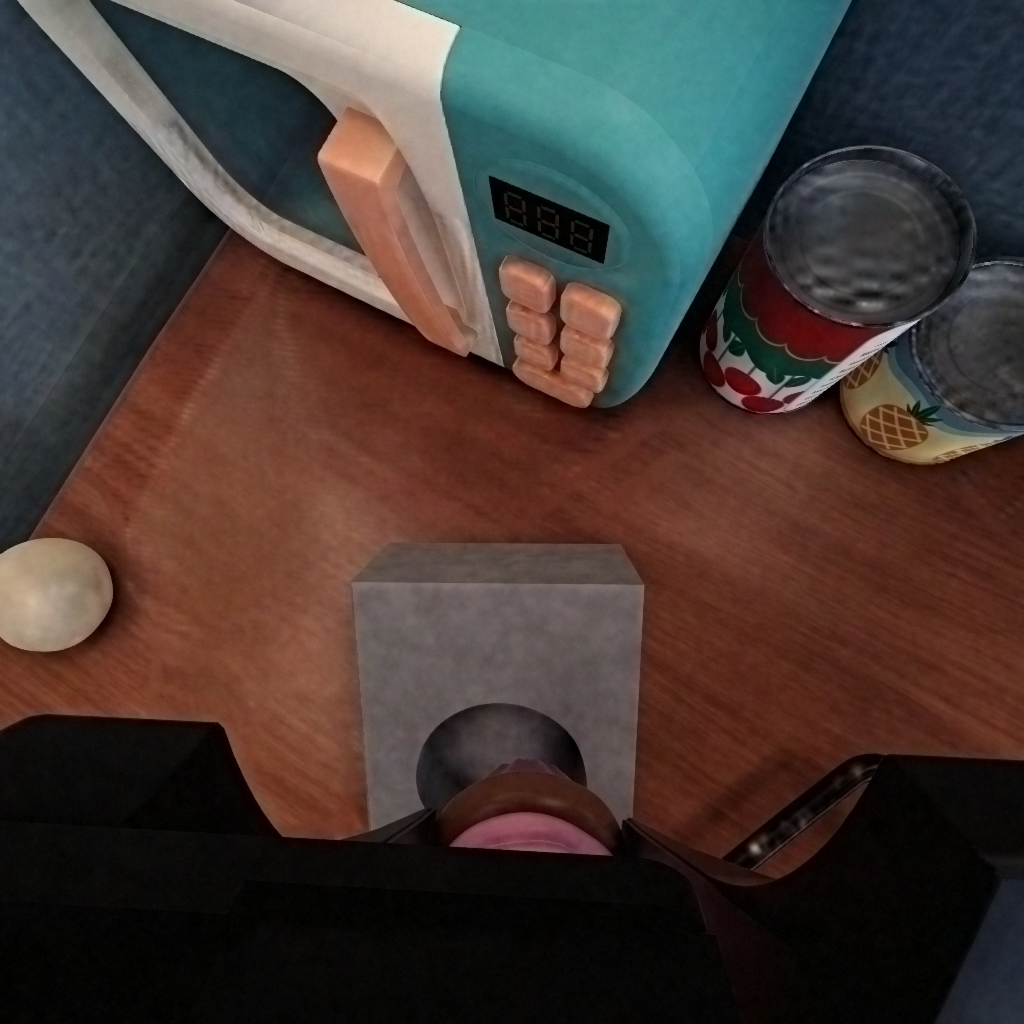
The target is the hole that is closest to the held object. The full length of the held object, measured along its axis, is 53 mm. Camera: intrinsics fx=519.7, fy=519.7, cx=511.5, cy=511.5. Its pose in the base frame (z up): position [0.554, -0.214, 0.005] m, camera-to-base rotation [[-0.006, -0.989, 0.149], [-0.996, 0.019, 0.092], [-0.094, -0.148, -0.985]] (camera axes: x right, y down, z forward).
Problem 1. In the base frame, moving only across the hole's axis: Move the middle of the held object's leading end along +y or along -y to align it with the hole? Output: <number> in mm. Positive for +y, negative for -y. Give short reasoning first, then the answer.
Move right ≈ -8.3 mm, along [-0.06, -1.00, -0.07]
Move to the far side ≈ 0.6 mm, along [-0.93, 0.08, -0.35]
y: -8.3 × -1.0 + 0.6 × 0.08 = 8.3 mm
Final answer: 8.3

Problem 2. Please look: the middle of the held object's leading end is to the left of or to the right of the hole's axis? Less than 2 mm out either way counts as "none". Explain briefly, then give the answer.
Leading end at (527, 794), hole at (501, 780)
Gap along the axis ≈ 5.8 mm
Pushed straight in, it lands at (528, 780)
Its miss has a component of 26.6 px right
Scale that way ≈ 3.19 px/mm
Offset = 26.6 / 3.19 = 8.3 mm
Final answer: right

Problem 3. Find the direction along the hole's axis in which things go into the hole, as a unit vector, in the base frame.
[0.36, 0.04, -0.93]

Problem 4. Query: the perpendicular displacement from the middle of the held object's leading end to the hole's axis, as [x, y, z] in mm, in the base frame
[0.0, 8.4, 0.4]

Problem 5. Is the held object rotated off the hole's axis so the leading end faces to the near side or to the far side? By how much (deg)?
1° to the near side

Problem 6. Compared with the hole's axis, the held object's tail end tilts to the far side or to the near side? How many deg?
1° to the far side

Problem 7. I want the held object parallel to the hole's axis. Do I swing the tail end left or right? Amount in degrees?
1° left

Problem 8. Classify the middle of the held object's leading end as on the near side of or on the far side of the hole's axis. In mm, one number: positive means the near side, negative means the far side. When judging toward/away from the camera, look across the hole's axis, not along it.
0.6

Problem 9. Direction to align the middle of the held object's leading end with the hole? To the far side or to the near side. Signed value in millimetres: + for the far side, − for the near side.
0.6

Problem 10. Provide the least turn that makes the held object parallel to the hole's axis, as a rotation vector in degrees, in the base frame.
[-1, 1, 0]

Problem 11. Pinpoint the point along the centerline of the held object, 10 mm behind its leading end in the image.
(527, 821)

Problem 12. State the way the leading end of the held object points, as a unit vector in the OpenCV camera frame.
[0.03, -0.23, 0.97]

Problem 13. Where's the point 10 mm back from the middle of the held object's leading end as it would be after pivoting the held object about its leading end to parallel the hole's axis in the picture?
(527, 820)
